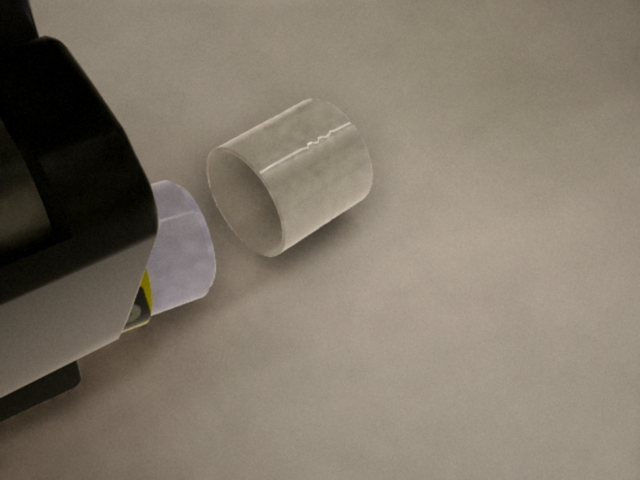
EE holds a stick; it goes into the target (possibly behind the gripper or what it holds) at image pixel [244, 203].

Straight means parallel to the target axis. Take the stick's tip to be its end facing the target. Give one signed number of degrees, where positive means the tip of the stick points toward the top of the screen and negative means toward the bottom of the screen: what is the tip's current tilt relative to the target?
-12
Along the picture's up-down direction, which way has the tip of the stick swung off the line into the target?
Downward
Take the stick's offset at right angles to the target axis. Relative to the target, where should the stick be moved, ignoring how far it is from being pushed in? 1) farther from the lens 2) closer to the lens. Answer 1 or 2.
1
